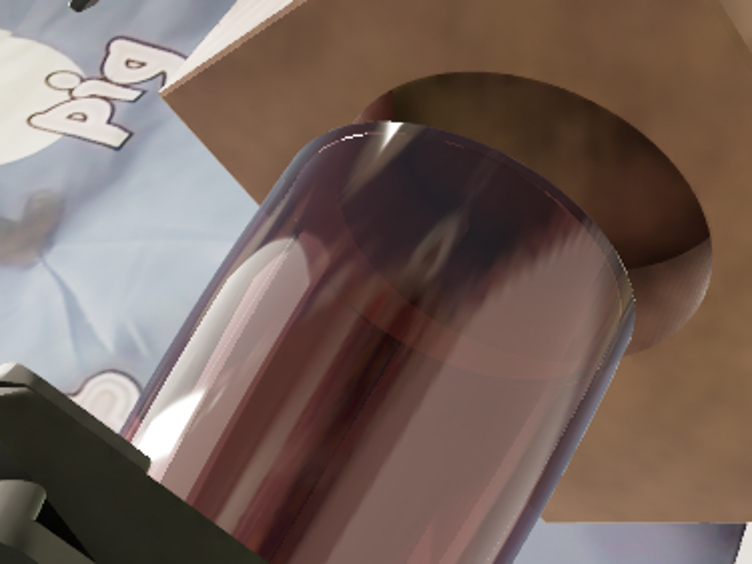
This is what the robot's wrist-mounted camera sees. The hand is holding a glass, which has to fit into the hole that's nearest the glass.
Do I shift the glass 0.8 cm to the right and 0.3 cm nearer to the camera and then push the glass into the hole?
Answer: No. Tilt the glass's tail end 4° nearer to the camera, pivoting on its leading end. Then make that move, and push it straight in.
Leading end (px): [446, 267]
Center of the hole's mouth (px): [508, 233]
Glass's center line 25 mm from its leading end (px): [391, 359]
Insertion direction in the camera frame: [0.49, -0.73, 0.47]
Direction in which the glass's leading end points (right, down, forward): [0.51, -0.75, 0.41]
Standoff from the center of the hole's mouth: 1.3 cm
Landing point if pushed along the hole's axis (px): [469, 225]
